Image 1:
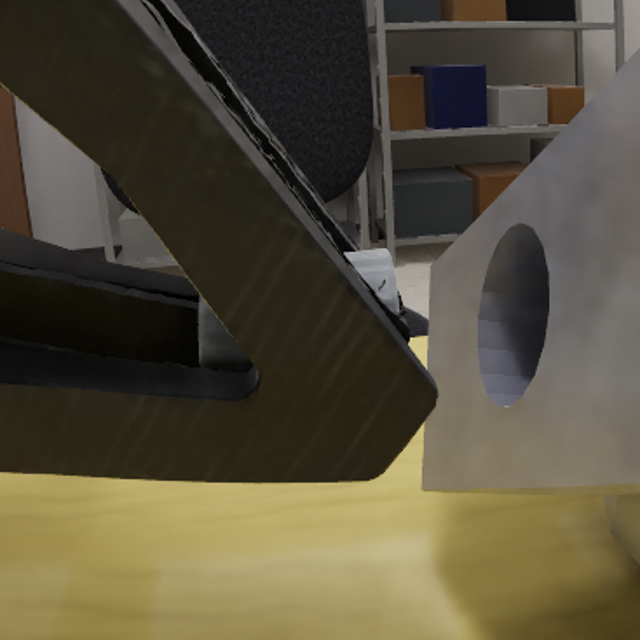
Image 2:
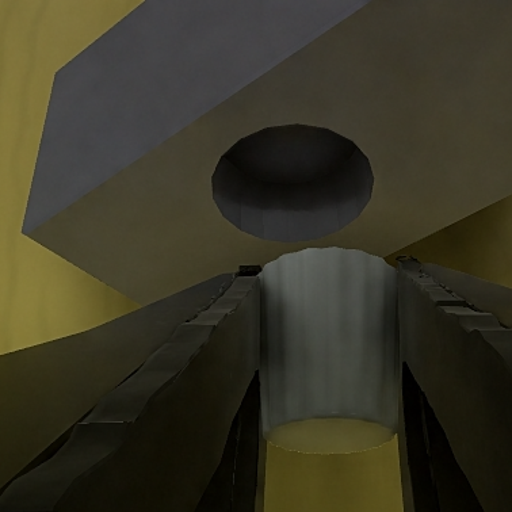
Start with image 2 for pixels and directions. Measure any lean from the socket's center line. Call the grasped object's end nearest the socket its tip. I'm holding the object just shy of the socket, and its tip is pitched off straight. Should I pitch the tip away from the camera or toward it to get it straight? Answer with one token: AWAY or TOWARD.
AWAY
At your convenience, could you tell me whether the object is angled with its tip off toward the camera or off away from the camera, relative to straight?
Toward
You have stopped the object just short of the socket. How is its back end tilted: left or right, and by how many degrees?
Left, 4°
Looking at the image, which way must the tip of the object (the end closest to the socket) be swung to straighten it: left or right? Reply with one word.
left
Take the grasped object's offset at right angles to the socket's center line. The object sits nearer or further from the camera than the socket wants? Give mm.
Further, 2.2 mm.
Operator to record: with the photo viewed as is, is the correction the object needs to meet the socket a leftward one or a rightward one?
Leftward
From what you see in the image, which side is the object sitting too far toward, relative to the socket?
The right
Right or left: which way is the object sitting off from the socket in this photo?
right
